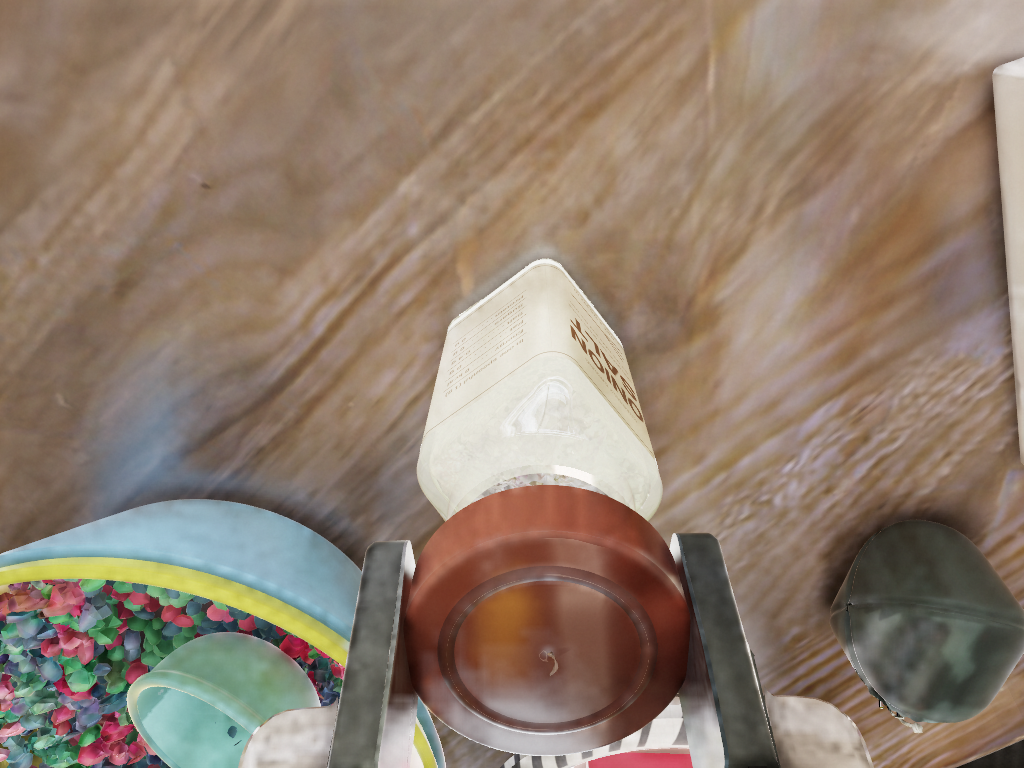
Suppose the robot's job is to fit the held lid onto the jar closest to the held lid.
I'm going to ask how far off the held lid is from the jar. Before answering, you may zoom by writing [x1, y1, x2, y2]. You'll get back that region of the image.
[320, 200, 800, 680]
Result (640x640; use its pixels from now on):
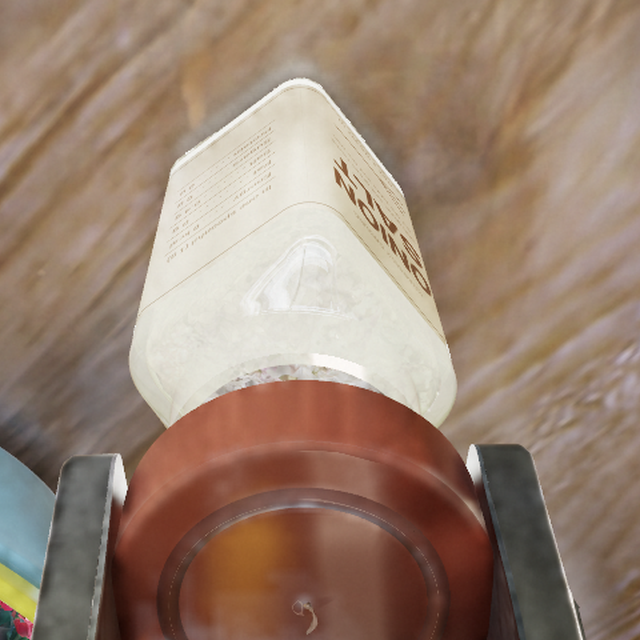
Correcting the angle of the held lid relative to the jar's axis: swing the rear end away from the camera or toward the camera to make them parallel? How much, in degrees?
away, 1°
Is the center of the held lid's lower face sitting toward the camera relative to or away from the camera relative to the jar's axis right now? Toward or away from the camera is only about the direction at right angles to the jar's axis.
toward
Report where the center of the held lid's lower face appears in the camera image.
(300, 532)
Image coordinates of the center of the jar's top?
(296, 464)
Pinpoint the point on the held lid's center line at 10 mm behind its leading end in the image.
(302, 591)
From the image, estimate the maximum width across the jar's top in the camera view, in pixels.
262 px
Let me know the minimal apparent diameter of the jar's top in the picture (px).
210 px
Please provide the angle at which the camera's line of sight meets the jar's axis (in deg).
39°
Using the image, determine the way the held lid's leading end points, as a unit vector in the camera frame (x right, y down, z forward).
[0.01, -0.43, 0.90]
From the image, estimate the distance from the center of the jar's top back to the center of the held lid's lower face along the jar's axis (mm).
21.2 mm
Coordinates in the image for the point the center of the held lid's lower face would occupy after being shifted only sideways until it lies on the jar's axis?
(300, 570)
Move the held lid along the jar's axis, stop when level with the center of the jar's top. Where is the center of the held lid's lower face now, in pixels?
(296, 428)
